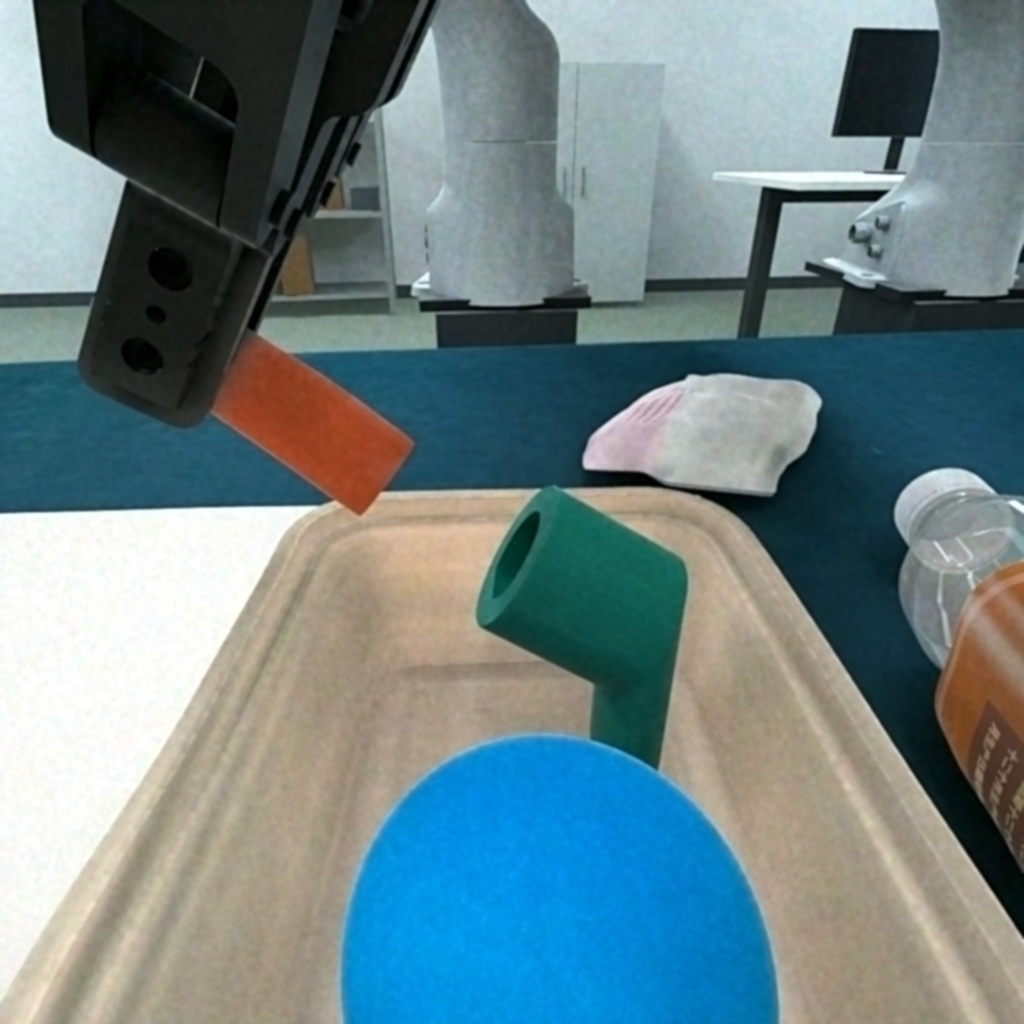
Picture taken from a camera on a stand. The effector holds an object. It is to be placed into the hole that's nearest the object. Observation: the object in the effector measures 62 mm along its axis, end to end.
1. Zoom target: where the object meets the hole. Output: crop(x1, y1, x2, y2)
crop(130, 220, 590, 680)
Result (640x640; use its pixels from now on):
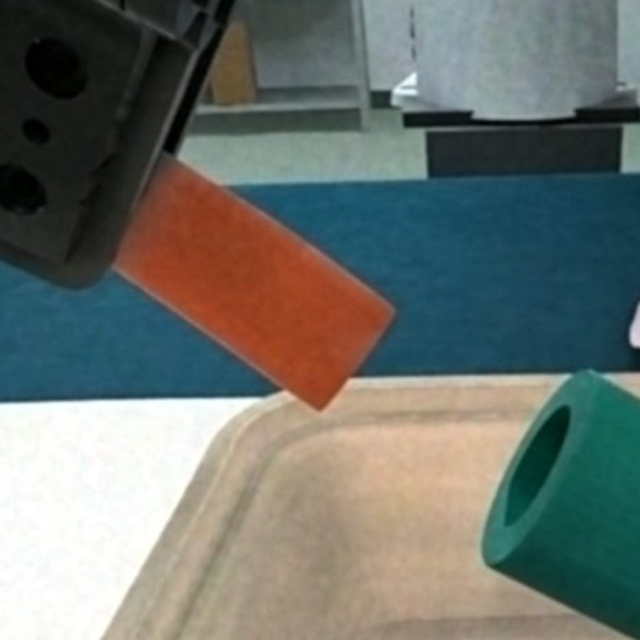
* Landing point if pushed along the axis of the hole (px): (537, 456)
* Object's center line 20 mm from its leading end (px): (243, 282)
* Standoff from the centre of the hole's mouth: 31.0 mm
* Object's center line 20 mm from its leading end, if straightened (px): (235, 296)
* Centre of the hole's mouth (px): (534, 465)
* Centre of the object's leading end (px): (359, 362)
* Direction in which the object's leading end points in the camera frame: [0.80, 0.56, 0.22]
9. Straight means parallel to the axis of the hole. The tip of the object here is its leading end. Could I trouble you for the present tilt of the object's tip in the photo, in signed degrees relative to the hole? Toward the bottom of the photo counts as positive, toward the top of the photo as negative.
+7°
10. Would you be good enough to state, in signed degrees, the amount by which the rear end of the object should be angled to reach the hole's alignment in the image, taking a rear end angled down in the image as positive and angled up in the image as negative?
+7°
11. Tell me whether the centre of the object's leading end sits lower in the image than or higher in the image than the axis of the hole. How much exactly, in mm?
Higher, 1.4 mm
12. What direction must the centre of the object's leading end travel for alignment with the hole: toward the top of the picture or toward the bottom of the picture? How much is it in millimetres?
Down, 1.4 mm
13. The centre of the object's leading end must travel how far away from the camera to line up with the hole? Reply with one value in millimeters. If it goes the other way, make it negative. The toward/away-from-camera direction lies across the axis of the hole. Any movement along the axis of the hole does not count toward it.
-1.0
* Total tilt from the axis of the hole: 7°
